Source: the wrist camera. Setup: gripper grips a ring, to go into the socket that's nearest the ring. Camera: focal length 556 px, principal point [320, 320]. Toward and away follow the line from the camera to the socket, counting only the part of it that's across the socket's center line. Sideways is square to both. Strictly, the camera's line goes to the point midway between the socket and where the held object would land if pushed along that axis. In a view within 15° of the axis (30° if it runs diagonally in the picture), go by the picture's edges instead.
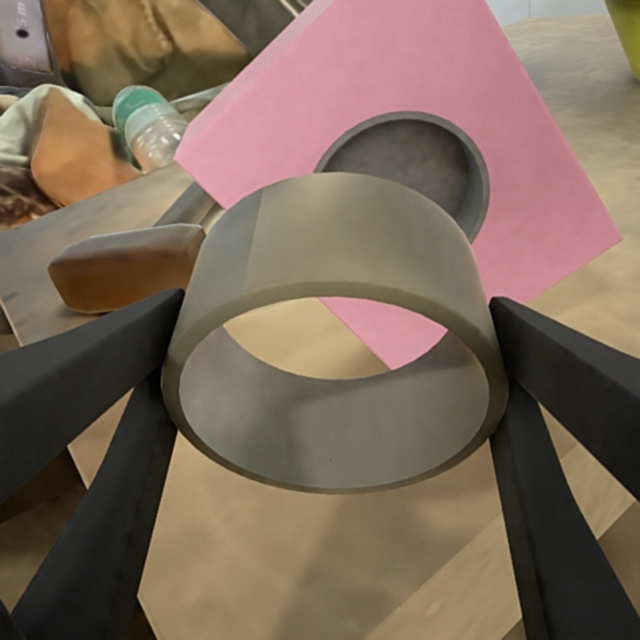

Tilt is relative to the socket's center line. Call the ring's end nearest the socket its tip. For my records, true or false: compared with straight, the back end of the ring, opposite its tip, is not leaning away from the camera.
False

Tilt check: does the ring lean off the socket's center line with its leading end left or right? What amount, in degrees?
9.4° right

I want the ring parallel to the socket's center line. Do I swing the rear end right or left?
Right

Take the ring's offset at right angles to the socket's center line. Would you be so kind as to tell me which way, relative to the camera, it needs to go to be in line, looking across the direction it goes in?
Away from the camera
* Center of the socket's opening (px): [397, 207]
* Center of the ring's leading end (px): [335, 297]
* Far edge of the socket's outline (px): [419, 276]
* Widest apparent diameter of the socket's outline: 177 px
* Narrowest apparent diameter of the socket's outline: 156 px
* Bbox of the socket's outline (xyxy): [311, 118, 482, 282]
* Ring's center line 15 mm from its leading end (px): [334, 352]
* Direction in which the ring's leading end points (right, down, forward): [0.04, -0.69, 0.72]
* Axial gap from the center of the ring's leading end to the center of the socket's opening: 80 mm
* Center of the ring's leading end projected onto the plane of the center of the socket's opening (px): [311, 166]
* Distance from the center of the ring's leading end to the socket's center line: 33 mm
